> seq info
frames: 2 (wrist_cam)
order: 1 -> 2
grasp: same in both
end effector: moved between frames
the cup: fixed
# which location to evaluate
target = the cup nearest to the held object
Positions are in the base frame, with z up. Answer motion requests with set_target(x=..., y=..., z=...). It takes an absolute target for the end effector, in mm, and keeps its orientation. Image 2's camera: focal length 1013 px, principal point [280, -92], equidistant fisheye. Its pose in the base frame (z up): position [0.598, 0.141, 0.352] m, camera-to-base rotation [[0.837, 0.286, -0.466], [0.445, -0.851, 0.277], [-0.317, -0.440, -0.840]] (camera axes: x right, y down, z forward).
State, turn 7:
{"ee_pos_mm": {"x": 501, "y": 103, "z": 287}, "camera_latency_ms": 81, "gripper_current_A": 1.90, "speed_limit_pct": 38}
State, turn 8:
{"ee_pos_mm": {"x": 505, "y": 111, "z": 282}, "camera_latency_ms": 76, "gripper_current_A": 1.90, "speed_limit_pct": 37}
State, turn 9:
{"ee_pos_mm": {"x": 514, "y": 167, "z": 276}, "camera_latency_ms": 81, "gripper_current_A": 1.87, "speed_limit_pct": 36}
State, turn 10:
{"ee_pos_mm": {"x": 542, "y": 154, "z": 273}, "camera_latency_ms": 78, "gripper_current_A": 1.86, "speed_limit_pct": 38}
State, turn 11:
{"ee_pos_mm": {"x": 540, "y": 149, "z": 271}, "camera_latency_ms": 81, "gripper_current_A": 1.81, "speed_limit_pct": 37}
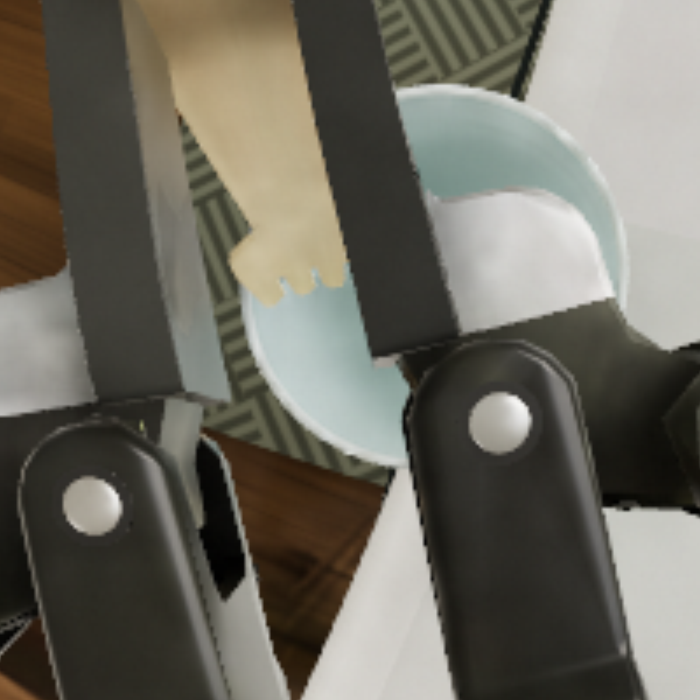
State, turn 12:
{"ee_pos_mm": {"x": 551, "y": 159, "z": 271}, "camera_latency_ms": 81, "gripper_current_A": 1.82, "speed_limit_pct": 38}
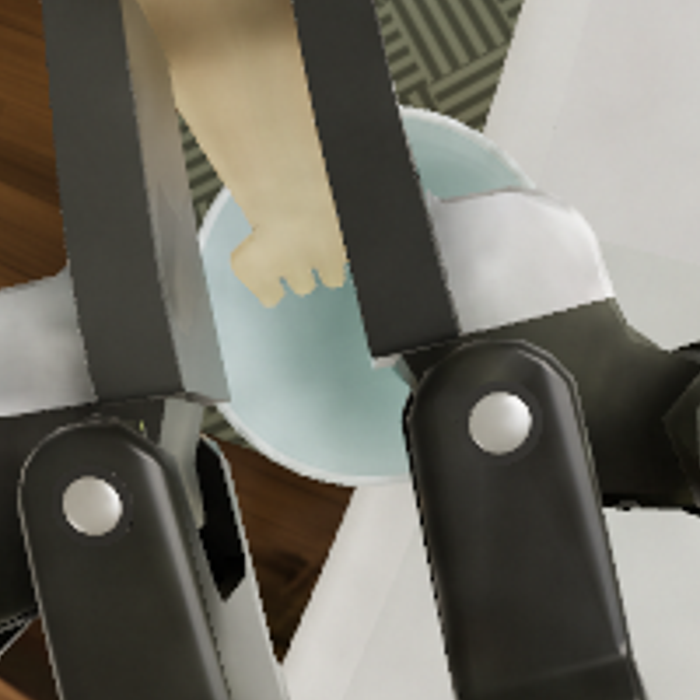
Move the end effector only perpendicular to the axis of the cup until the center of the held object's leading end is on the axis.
set_target(x=559, y=163, z=271)
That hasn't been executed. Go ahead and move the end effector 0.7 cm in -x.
set_target(x=544, y=159, z=271)
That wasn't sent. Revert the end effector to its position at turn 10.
set_target(x=542, y=154, z=273)
